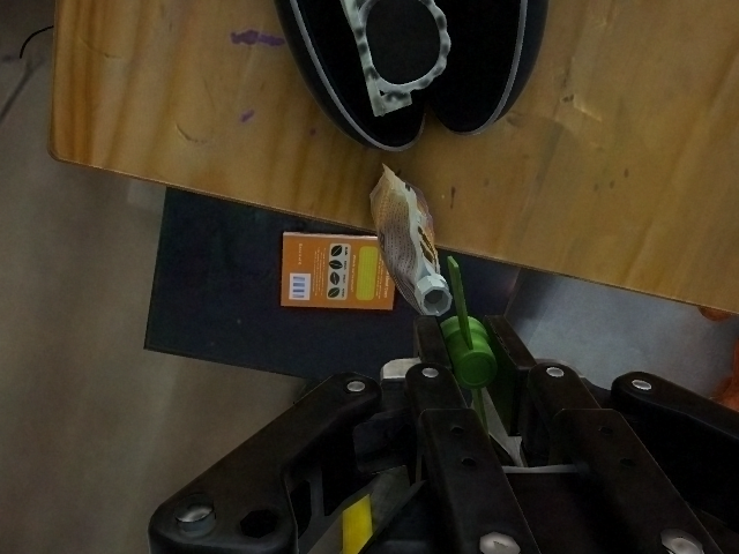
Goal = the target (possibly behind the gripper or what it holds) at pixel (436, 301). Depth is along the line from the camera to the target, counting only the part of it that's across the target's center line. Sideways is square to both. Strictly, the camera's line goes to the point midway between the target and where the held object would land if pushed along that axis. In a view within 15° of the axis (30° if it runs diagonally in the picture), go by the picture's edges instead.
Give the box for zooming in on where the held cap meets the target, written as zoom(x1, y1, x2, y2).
zoom(390, 270, 540, 420)
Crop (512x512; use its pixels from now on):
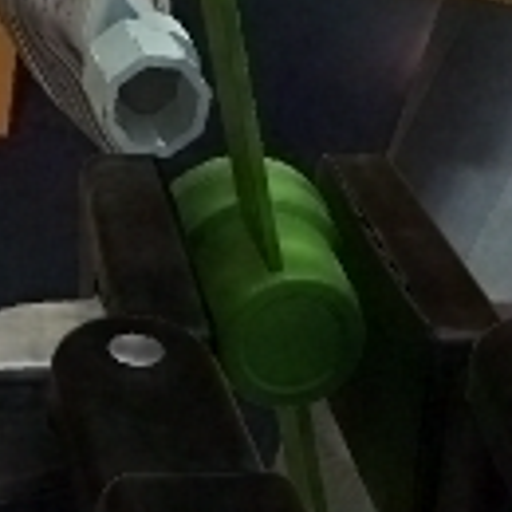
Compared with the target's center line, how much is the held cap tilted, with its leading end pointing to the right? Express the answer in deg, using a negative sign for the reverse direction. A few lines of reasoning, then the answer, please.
Leading end at (233, 240)
20 mm back along its center line: (296, 346)
If it were straight, that would be at (293, 344)
The difference has a component of 1.3 px to the right
At about 11.89 px/mm, that's 1.3 / 11.89 = 0.1 mm
Its tail end leans asin(0.1 / 20) = 0° that way
Answer: 0
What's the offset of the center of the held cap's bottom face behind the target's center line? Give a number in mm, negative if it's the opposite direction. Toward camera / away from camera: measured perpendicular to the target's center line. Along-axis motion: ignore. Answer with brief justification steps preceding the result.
Leading end at (233, 240), target at (156, 106)
Gap along the axis ≈ 28.3 mm
Pushed straight on, it lands at (169, 127)
Its miss has a component of 24.8 px away from the viewer
Scale that way ≈ 8.27 px/mm
Offset = 24.8 / 8.27 = 3.0 mm
Answer: 3.0
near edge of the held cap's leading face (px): (191, 166)
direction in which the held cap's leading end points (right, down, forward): [-0.10, -0.33, 0.94]
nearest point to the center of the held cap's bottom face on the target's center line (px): (218, 216)
